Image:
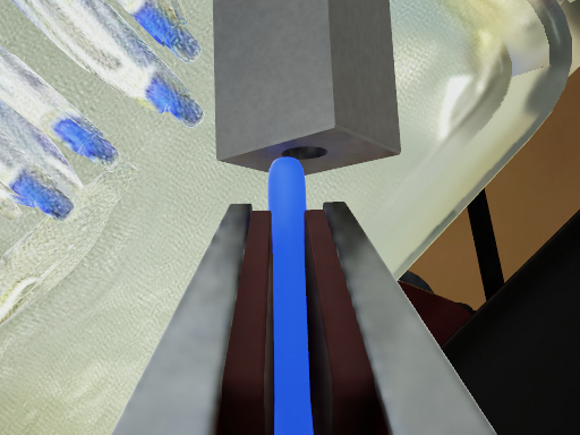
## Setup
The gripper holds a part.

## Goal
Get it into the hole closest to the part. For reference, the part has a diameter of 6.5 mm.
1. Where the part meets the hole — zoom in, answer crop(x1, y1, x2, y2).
crop(180, 40, 460, 320)
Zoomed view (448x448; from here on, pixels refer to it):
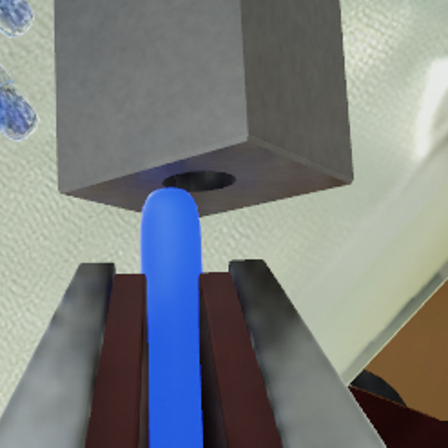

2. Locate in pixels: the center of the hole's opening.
x=199, y=181

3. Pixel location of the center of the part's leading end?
x=169, y=194

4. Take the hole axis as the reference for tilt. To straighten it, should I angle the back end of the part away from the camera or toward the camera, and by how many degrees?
Away from the camera, 15 degrees

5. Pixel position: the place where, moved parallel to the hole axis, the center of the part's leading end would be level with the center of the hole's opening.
x=168, y=174

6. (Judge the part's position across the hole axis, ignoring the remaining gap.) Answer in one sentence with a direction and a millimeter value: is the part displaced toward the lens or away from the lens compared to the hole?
It is displaced 3.6 mm toward the lens.

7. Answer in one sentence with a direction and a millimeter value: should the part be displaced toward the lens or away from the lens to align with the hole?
It should be displaced 3.6 mm away from the lens.

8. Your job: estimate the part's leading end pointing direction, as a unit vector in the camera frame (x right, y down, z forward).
[-0.03, -0.92, 0.40]

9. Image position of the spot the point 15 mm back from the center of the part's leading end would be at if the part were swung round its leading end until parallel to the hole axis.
x=175, y=331

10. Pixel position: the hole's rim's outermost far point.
x=198, y=191

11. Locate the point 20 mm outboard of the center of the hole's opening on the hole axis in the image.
x=207, y=357

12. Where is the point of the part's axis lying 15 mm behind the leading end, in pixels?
x=172, y=323

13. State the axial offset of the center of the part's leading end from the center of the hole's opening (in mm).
2.3
